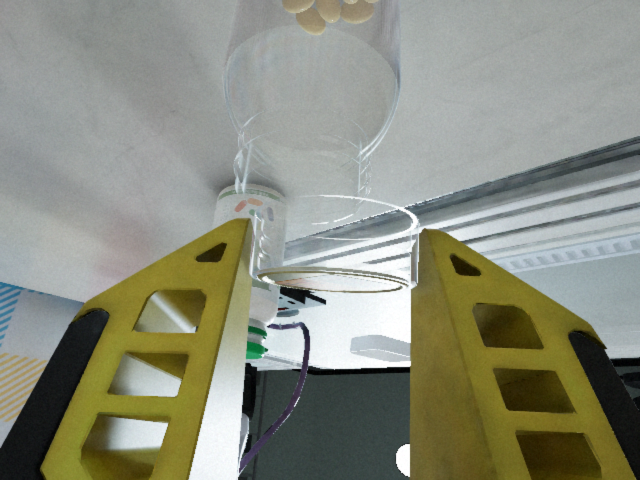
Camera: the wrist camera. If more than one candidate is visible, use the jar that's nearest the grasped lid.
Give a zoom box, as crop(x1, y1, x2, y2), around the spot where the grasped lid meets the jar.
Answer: crop(110, 70, 430, 390)
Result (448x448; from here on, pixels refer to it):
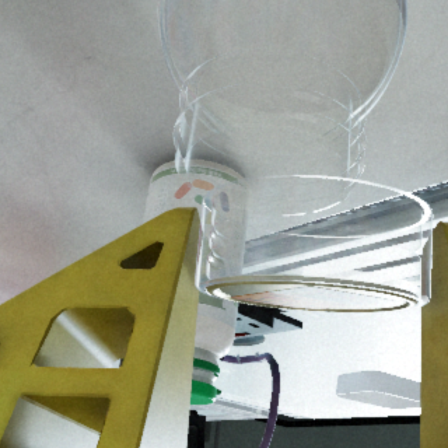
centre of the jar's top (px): [266, 176]
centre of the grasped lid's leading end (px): [316, 211]
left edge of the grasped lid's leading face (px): [203, 203]
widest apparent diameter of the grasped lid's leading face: 230 px
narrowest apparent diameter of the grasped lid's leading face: 63 px
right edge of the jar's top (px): [358, 183]
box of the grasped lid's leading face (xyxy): [202, 174, 432, 237]
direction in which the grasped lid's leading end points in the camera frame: [0.07, -0.97, 0.22]
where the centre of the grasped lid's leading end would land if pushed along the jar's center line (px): [319, 171]
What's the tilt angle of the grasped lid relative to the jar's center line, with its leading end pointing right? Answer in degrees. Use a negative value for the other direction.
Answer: -0.5
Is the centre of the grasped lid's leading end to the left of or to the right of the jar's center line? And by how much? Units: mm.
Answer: 9.2 mm right
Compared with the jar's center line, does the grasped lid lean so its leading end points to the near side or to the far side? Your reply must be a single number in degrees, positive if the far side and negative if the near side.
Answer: -11.0
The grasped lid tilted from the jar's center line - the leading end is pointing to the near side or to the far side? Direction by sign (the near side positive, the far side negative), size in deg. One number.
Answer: 11.0
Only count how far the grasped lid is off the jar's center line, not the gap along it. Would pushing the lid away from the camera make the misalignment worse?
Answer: No
